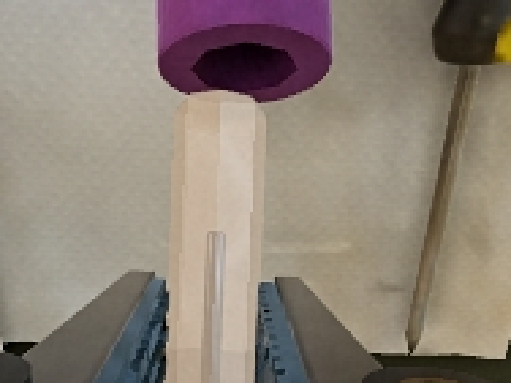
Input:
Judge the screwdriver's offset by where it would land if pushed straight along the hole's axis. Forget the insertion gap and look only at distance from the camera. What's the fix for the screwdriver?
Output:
Move it toward the camera.
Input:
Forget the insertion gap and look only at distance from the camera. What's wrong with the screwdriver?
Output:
Too far from the camera.
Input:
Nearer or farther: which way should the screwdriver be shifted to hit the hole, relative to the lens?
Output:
Nearer
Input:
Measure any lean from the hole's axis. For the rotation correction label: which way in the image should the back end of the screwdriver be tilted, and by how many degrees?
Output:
Right, 3.3°
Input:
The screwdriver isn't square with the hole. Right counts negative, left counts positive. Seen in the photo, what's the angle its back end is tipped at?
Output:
3.3°
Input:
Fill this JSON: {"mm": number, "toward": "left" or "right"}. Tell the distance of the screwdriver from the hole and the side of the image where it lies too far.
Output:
{"mm": 4, "toward": "left"}
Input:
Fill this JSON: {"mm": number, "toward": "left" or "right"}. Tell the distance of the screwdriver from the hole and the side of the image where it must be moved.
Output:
{"mm": 4, "toward": "right"}
